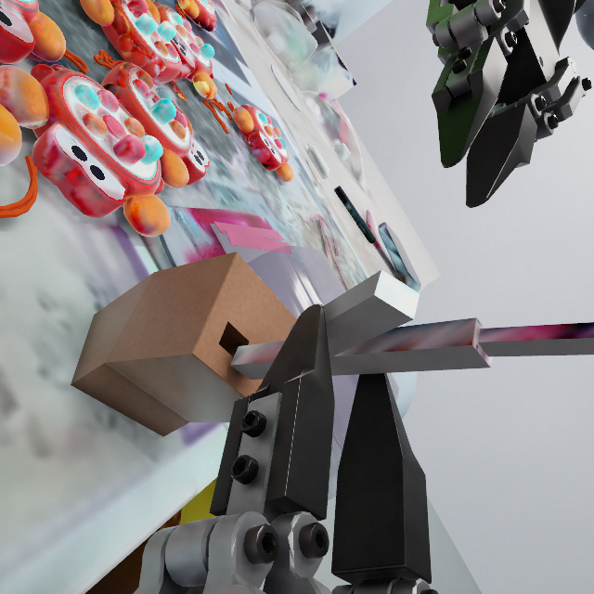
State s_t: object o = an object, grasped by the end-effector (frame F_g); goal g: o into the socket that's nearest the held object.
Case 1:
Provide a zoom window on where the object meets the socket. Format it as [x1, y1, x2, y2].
[170, 280, 310, 420]
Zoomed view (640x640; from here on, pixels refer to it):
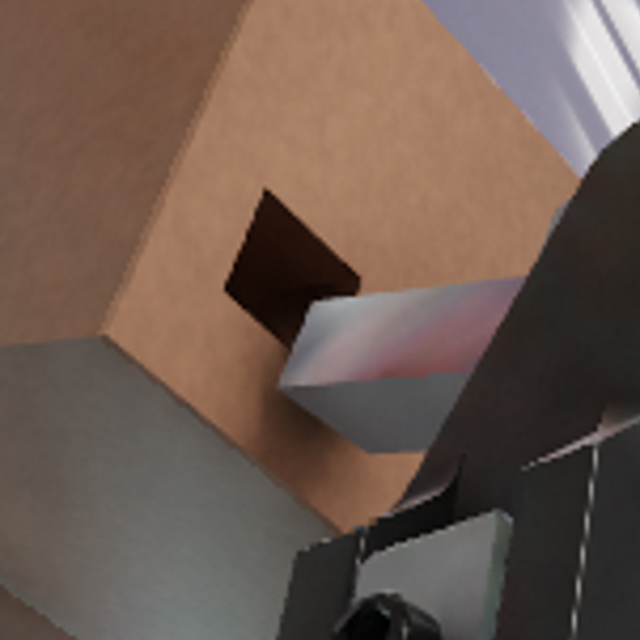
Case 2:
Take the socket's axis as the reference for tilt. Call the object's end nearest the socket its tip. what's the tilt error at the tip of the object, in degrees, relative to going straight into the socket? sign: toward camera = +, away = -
-8°
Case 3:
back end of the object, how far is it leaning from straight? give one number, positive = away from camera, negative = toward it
-8°
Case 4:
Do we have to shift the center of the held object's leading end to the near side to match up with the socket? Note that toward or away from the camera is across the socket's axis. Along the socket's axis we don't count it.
Yes
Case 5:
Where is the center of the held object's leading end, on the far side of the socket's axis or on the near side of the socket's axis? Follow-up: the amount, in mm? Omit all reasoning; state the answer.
Far side, 1 mm
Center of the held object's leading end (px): (339, 378)
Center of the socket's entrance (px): (295, 285)
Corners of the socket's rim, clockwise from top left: (265, 186), (363, 279), (324, 382), (222, 290)
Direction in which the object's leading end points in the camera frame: [-0.73, 0.13, 0.67]
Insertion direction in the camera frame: [-0.81, 0.13, 0.56]
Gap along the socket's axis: 3 mm
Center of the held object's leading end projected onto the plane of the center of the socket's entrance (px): (314, 380)
